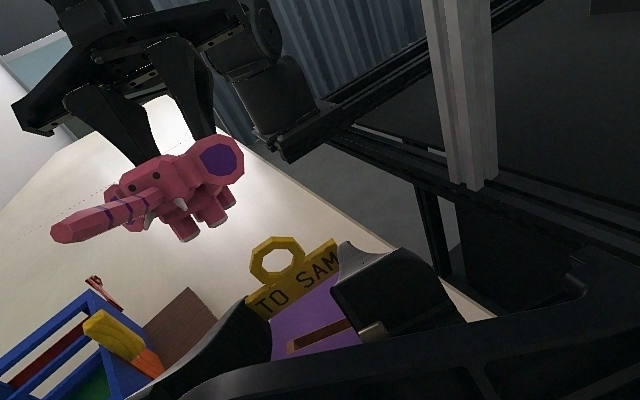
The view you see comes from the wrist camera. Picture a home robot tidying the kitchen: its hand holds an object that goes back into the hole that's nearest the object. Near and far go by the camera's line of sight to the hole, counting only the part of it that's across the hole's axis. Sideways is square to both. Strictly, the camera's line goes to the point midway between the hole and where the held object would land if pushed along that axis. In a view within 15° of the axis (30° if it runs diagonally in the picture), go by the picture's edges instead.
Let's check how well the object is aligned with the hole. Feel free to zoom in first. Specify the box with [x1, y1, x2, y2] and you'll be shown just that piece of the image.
[230, 170, 460, 400]
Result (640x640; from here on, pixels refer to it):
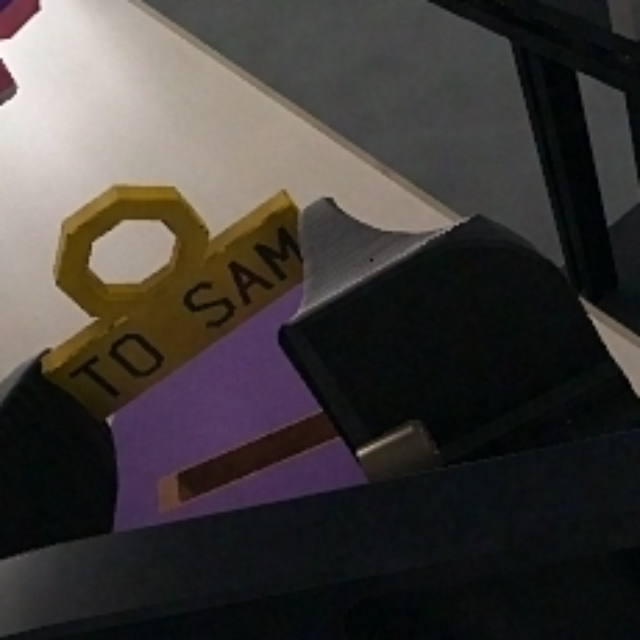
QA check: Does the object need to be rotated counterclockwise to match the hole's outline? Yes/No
No
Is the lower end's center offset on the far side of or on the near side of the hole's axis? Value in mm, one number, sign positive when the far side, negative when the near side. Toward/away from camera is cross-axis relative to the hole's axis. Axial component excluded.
6
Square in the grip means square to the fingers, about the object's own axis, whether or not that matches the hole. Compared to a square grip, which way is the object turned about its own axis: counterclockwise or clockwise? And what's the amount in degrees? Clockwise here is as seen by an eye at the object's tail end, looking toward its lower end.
7.6° counterclockwise
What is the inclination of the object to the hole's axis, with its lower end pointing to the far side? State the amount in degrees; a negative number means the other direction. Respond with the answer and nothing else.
0.6
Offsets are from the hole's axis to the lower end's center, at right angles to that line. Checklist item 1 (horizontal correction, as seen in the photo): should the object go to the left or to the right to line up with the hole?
Right
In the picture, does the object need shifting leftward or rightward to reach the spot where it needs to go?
It needs shifting rightward.
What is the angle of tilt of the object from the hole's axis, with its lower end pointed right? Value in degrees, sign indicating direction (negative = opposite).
6.9
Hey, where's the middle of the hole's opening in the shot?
[304, 434]
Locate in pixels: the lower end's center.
[213, 335]
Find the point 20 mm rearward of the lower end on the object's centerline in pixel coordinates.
[151, 272]
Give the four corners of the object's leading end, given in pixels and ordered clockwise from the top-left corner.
[93, 408], [326, 245], [335, 260], [97, 426]
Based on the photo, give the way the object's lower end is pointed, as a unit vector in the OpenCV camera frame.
[0.47, 0.67, 0.57]
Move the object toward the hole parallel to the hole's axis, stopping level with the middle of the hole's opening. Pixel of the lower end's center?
[273, 422]
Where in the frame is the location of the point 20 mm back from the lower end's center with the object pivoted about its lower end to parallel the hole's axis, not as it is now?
[163, 262]
